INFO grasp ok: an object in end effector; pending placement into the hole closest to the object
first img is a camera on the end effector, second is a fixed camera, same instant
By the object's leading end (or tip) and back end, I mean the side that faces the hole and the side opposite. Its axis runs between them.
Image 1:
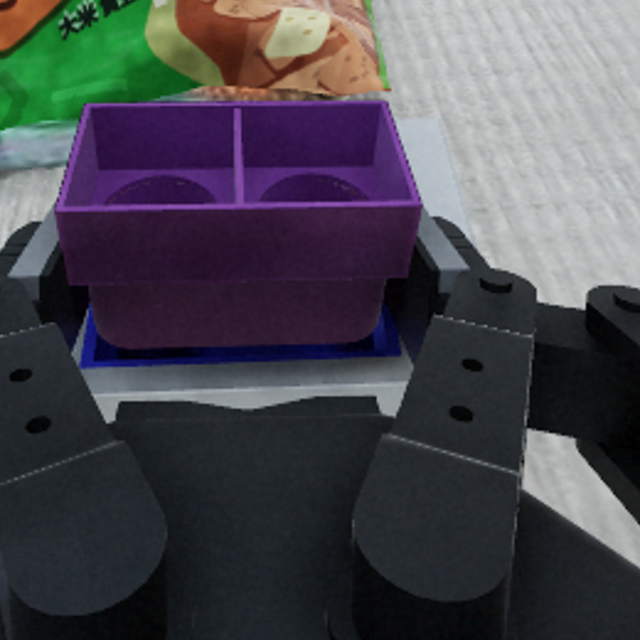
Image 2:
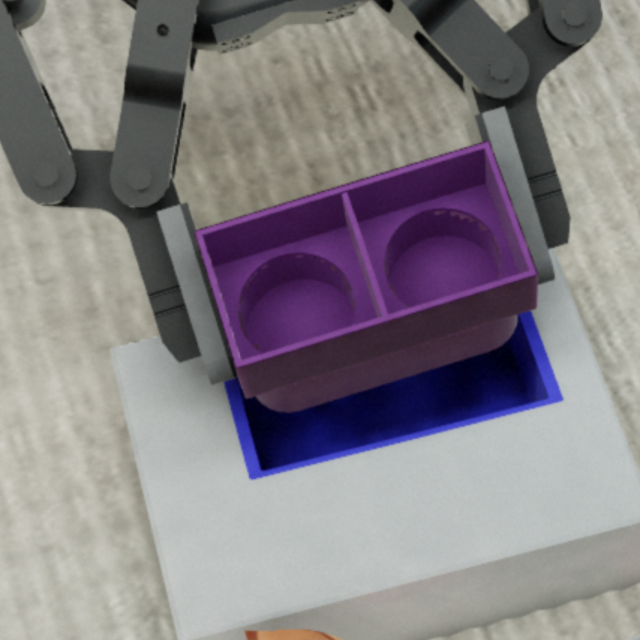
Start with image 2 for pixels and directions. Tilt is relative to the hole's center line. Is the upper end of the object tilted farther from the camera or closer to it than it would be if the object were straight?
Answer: closer

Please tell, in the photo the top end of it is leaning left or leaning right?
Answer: left

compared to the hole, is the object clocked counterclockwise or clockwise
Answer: counterclockwise

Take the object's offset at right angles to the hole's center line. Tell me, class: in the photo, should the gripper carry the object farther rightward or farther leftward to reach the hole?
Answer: It should carry it farther rightward.

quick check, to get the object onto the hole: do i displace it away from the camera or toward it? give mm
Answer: toward the camera, 6.4 mm
